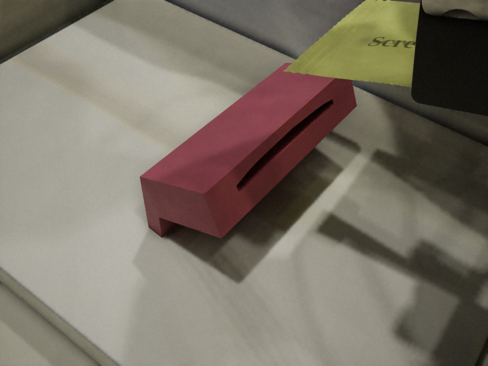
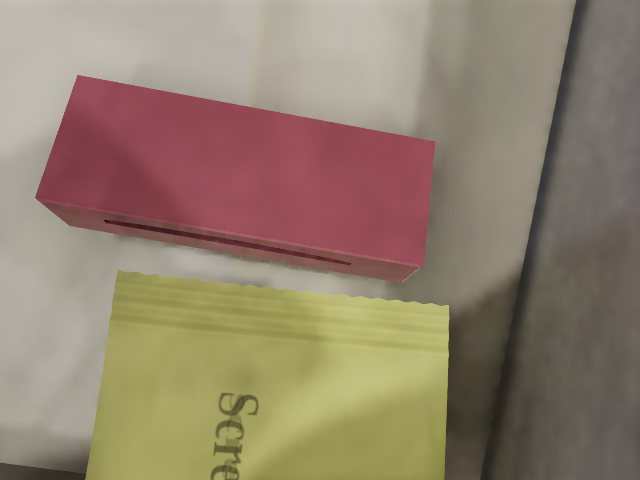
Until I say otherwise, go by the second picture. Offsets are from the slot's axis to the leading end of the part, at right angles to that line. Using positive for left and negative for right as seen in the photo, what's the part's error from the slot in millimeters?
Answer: -13 mm
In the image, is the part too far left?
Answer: No
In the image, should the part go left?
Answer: Yes
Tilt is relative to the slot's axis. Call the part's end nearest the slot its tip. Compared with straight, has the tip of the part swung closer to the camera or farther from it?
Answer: closer
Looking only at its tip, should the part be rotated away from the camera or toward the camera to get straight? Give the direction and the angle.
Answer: Away from the camera, 9°
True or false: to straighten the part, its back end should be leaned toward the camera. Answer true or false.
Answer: true
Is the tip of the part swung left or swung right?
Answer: It's swung left.
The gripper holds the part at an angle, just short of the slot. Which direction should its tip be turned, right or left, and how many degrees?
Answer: Right, 4 degrees
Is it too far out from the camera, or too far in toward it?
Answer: Too far in toward the camera, 36 mm.
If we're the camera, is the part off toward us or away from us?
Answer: toward us
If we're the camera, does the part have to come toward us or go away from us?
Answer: away from us
